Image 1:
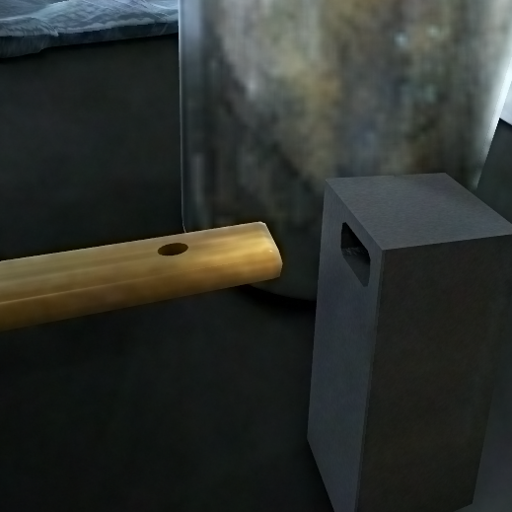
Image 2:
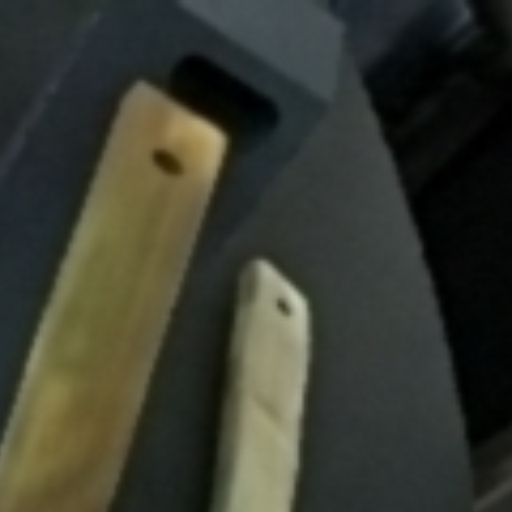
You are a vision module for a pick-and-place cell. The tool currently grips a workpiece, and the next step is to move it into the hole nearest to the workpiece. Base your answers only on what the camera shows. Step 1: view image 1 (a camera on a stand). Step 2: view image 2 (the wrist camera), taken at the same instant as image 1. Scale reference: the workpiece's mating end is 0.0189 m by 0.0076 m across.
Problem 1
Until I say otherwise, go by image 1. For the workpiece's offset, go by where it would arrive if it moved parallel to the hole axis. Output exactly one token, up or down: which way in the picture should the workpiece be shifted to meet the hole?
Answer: down

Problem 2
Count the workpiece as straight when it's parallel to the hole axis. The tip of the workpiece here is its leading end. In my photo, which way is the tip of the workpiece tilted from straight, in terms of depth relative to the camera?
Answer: Toward the camera

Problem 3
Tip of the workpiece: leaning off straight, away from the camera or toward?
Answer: Toward

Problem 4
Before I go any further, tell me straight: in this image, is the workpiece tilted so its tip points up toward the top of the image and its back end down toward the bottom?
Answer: Yes

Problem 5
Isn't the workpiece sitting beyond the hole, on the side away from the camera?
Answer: Yes

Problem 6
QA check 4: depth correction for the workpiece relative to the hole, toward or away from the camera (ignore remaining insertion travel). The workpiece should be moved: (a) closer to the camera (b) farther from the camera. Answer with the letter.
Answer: a

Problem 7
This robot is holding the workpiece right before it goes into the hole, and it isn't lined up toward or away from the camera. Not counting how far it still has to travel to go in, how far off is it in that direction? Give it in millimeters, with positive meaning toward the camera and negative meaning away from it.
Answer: -6.2 mm
